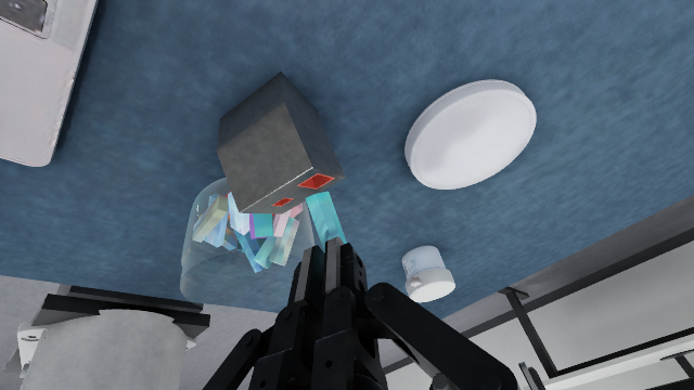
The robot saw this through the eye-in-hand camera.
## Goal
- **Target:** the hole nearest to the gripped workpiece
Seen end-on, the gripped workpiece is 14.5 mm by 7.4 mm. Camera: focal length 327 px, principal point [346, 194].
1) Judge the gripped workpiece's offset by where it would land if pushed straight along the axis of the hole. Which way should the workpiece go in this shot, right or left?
It should go right.
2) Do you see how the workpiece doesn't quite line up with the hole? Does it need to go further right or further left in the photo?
It needs to go further right.
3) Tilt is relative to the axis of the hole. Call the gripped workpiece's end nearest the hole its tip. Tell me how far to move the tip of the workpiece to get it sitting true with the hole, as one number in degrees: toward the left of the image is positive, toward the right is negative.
4°
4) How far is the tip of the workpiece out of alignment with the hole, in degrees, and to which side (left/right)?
4 degrees, right
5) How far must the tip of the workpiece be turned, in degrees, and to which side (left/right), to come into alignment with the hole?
4 degrees, left
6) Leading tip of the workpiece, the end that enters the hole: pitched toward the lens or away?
Toward the lens
